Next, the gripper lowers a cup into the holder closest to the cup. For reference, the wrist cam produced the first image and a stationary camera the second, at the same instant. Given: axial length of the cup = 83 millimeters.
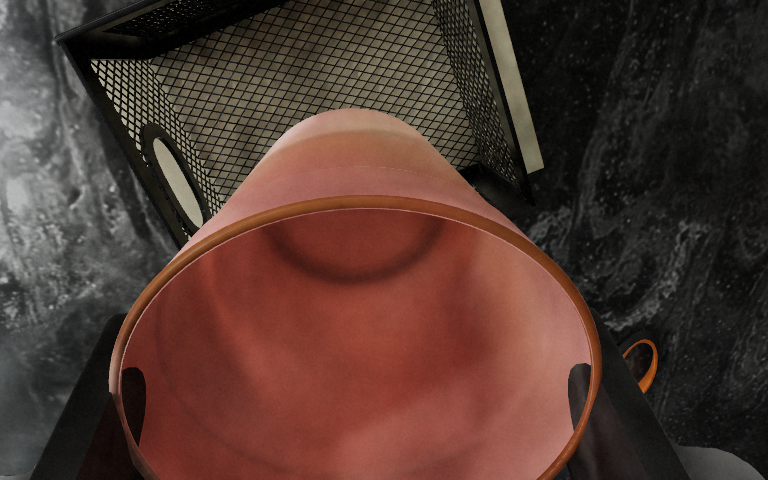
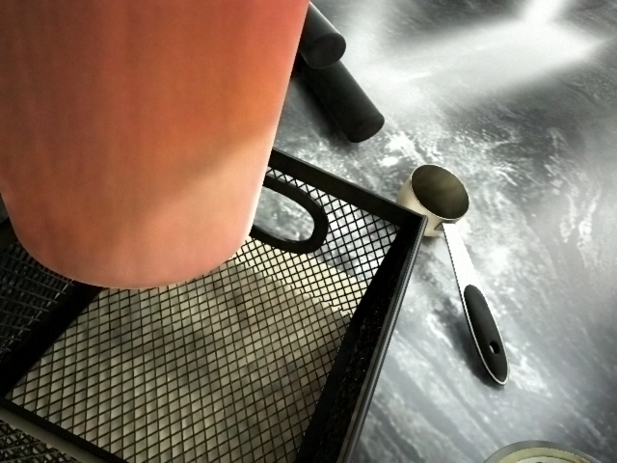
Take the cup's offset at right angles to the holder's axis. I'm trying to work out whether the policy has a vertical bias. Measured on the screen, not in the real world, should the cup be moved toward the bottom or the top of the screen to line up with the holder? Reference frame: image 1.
Top
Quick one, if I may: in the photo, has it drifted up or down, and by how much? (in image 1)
Down, 19.9 mm
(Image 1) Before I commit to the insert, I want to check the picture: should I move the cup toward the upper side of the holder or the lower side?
Move it toward the upper side in the picture.
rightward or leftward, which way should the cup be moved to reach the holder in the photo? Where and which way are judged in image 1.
leftward
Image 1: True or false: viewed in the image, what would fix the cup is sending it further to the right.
False
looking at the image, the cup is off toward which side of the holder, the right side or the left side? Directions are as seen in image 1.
the right side
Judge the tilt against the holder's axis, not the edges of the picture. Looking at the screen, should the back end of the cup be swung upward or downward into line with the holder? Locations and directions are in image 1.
upward
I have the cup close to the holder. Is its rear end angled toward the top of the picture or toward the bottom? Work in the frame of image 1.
Bottom
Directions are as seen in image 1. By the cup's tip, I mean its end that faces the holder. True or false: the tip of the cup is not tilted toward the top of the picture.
False
